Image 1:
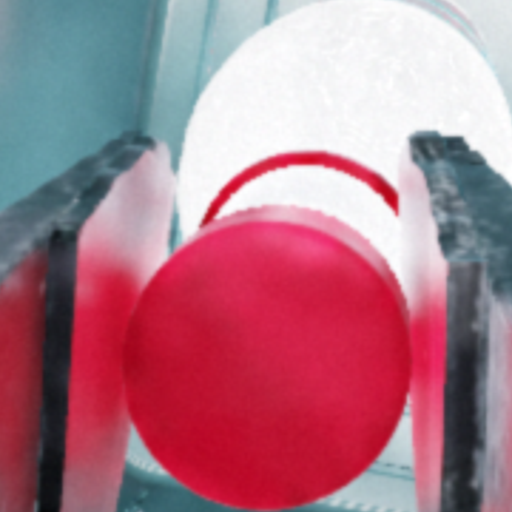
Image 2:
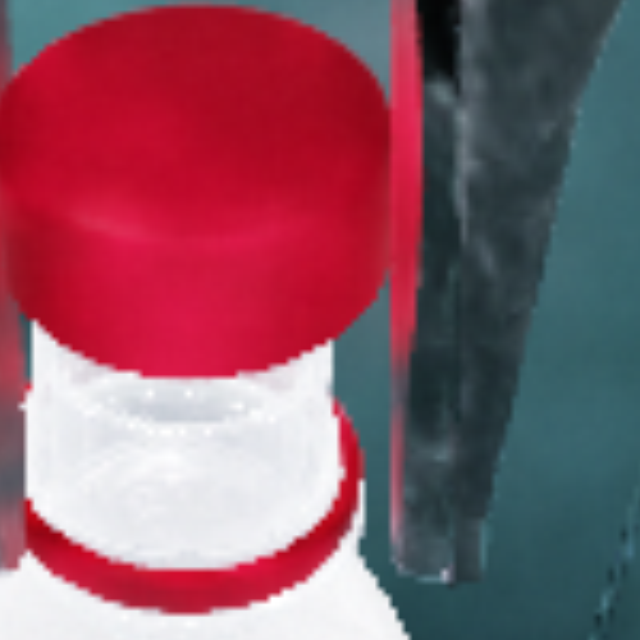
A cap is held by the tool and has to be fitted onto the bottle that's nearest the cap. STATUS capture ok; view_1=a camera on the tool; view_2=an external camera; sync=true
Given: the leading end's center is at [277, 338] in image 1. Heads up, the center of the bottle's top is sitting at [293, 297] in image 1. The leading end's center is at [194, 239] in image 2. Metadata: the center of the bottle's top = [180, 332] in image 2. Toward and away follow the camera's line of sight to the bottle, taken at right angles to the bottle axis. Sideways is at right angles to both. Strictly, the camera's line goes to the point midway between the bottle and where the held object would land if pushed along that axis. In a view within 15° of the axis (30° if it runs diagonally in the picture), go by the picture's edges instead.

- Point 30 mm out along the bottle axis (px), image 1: [250, 391]
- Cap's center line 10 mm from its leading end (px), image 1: [268, 360]
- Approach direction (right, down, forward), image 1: [0.04, -0.11, 0.99]
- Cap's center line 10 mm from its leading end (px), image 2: [189, 143]
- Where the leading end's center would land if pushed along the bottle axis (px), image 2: [192, 313]
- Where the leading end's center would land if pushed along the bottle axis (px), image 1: [287, 316]
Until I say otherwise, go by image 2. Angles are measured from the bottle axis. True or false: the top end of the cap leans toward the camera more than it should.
True
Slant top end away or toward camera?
away
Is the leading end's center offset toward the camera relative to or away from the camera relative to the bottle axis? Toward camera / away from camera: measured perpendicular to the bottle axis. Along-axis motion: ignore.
Away
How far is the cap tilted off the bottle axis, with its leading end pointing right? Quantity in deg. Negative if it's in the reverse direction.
4
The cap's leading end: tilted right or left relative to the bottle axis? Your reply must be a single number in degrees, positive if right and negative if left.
4
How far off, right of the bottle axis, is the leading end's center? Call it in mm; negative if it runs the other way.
1
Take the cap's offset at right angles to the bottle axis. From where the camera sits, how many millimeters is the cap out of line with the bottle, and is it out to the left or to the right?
1 mm, to the right
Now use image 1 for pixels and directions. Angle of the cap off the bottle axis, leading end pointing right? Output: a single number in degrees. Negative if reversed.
-1
